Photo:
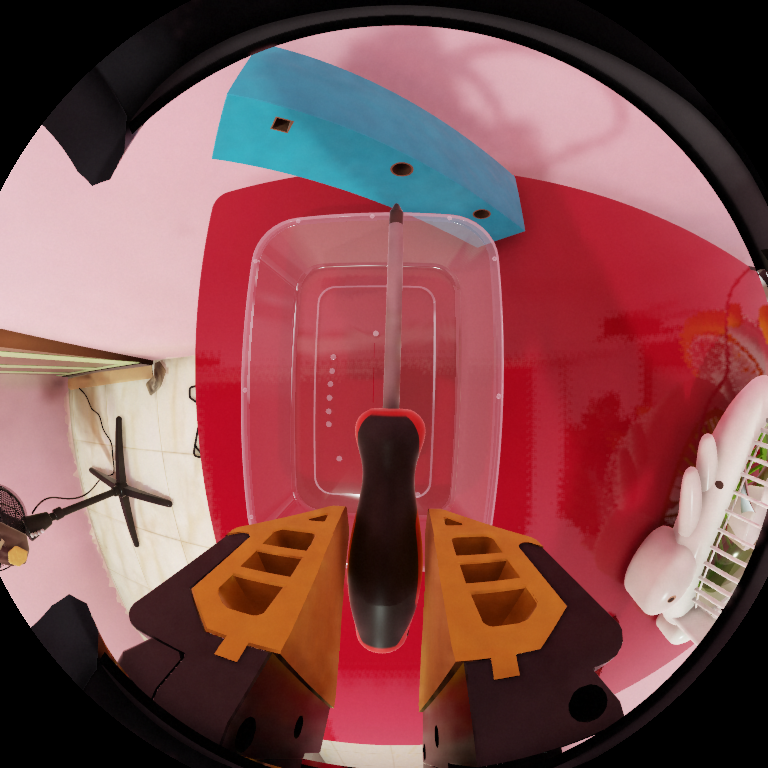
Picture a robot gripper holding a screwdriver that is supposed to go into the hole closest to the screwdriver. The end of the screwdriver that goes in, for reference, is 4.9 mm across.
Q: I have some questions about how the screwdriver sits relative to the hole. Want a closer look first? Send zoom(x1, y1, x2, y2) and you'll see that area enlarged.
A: zoom(330, 110, 510, 290)
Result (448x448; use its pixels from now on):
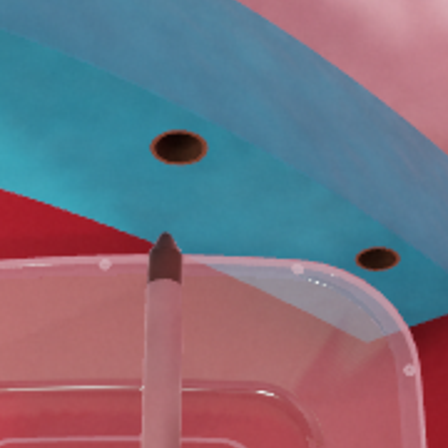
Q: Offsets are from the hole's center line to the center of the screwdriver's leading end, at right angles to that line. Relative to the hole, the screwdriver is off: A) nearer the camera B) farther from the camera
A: A
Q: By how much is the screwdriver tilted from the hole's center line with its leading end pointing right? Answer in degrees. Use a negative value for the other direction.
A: 1
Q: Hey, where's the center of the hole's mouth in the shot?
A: (179, 148)
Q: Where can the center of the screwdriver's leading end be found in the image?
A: (165, 234)
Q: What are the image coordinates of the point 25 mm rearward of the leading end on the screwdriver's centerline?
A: (161, 393)
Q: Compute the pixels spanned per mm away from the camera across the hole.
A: 3.9
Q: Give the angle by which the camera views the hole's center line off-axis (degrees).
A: 48 degrees
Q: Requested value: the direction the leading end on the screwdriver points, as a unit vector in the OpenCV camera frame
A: [0.03, -1.00, 0.02]
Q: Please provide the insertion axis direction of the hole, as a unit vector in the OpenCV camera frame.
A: [0.02, -1.00, 0.01]
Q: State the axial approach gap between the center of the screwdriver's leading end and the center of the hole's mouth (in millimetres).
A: 23 mm
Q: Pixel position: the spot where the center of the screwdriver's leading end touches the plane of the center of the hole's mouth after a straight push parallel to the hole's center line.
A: (166, 121)
